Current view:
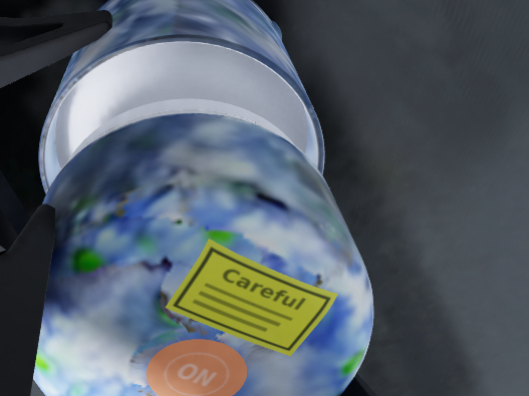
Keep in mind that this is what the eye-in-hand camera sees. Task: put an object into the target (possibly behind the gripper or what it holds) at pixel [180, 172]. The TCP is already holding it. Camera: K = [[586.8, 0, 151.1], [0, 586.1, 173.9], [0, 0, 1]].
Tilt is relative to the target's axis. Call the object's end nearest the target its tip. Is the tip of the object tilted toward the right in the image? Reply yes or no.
no
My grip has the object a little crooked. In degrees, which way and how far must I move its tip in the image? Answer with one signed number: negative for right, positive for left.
-2°
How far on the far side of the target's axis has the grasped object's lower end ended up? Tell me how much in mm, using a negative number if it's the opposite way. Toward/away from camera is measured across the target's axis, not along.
13.7
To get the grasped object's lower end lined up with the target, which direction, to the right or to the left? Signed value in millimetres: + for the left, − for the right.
1.1
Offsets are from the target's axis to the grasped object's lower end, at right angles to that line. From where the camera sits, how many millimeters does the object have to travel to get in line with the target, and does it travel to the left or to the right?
1.1 mm, to the left
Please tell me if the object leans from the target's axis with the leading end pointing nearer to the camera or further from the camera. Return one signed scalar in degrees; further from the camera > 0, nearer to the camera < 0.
1
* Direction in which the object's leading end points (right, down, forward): [0.00, -0.53, 0.85]
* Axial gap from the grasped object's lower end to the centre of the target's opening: 4.2 mm
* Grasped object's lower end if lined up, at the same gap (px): (180, 180)
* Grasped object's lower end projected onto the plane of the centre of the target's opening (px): (184, 208)
